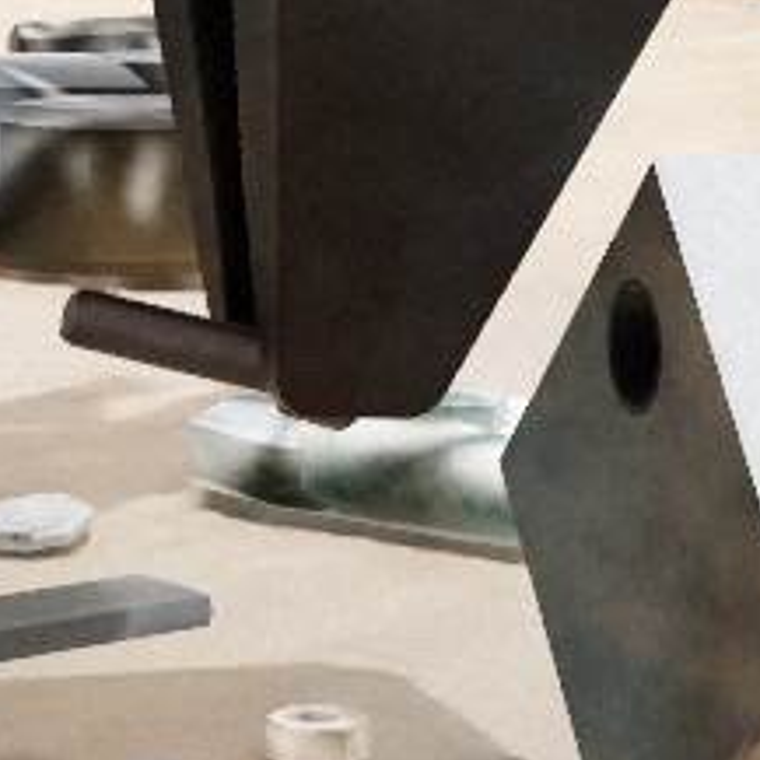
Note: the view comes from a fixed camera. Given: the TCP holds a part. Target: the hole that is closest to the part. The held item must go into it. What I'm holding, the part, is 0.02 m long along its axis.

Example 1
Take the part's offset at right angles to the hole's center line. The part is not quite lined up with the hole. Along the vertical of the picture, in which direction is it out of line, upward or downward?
Downward
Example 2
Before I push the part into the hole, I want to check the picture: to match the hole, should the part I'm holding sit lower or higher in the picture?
higher
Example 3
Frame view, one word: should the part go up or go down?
up
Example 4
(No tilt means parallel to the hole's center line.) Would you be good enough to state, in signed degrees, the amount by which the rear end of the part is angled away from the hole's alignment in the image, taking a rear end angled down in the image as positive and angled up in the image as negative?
-15°
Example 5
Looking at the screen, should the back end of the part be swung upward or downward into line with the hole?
downward
